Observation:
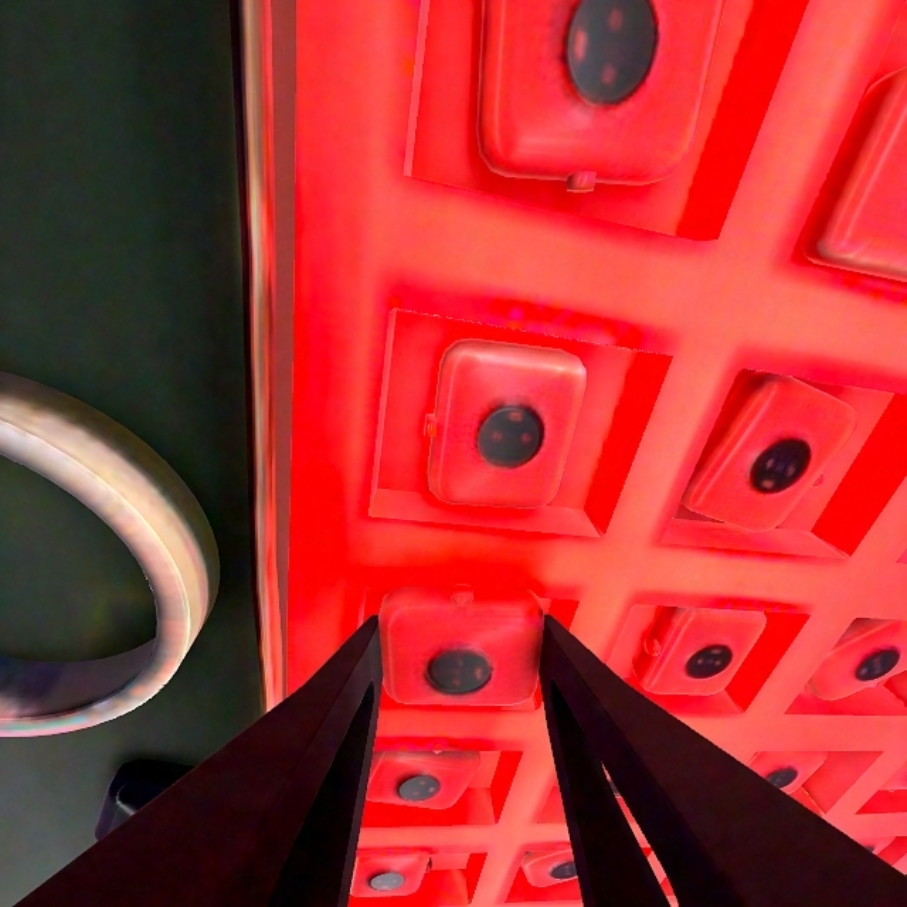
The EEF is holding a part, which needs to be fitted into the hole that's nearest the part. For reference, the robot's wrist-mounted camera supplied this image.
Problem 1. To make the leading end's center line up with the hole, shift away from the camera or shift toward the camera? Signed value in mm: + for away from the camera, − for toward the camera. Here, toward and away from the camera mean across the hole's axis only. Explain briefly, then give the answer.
Leading end at (460, 634), hole at (460, 655)
Gap along the axis ≈ 5.0 mm
Pushed straight in, it lands at (458, 620)
Its miss has a component of 35.2 px toward the camera
Scale that way ≈ 2.49 px/mm
Offset = 35.2 / 2.49 = 14.1 mm
So: 14.1
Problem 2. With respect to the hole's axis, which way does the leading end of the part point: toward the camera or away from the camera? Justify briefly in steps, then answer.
Leading end at (460, 634)
10 mm back along its center line: (461, 667)
If it were straight, that would be at (465, 668)
The difference has a component of 1.5 px toward the camera
At about 2.79 px/mm, that's 1.5 / 2.79 = 0.5 mm
Its back end leans asin(0.5 / 10) = 3° that way, so its leading end points away from the camera
So: Away
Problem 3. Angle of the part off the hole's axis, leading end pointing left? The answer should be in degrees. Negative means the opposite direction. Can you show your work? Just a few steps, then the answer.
Leading end at (460, 634)
10 mm back along its center line: (461, 667)
If it were straight, that would be at (465, 668)
The difference has a component of 3.7 px left
At about 4.07 px/mm, that's 3.7 / 4.07 = 0.9 mm
Its back end leans asin(0.9 / 10) = 5° that way, so its leading end points right
So: -5
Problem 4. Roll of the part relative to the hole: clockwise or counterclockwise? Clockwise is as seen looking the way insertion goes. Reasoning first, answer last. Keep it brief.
Across its leading end, its midline runs from (383, 634) to (536, 635)
Matched to the hole, that would run from (384, 625) to (534, 644)
So it's rolled about 9° counterclockwise
So: Counterclockwise
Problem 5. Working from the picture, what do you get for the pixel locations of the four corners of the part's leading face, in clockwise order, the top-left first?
(380, 582), (542, 583), (531, 681), (387, 680)
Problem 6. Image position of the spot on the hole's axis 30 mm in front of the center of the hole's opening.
(475, 770)
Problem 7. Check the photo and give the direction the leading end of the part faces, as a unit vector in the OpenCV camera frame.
[0.00, -0.37, 0.93]
